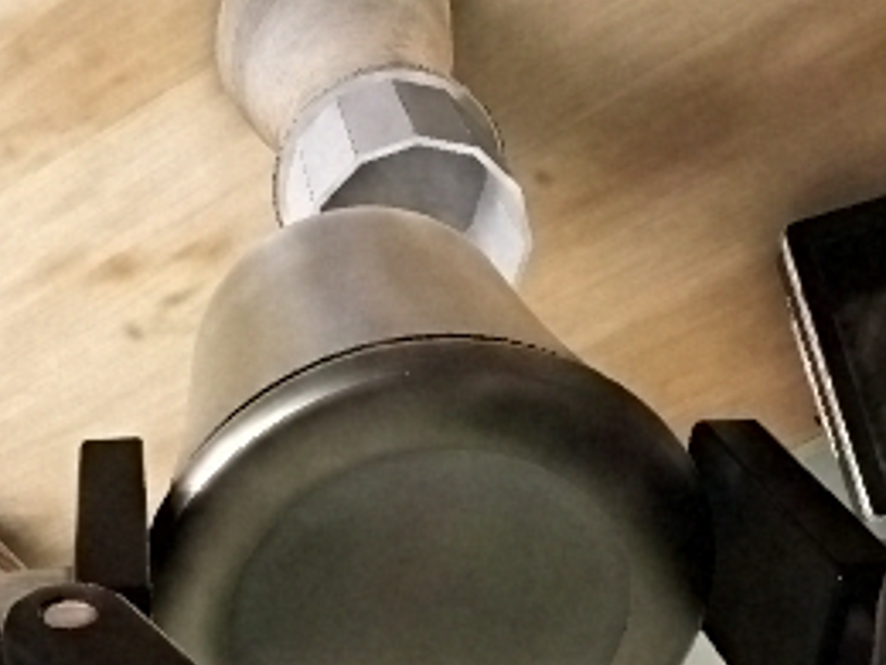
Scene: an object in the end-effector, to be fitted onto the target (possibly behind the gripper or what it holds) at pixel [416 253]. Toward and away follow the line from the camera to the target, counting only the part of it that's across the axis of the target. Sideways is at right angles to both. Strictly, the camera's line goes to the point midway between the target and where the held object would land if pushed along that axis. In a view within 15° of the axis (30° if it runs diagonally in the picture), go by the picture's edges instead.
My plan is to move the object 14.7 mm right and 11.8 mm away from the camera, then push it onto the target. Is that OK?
No. Tilt the object's rear end 3° toward the camera, pivoting on its leading end. Then make that move, and guide it straight on.

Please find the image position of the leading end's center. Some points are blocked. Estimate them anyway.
(354, 362)

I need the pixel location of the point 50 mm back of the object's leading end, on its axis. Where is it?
(409, 557)

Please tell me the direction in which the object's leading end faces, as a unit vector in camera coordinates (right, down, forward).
[-0.03, -0.59, 0.81]

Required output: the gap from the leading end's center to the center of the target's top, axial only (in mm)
60.3 mm

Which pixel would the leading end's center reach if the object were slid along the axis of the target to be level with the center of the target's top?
(319, 222)
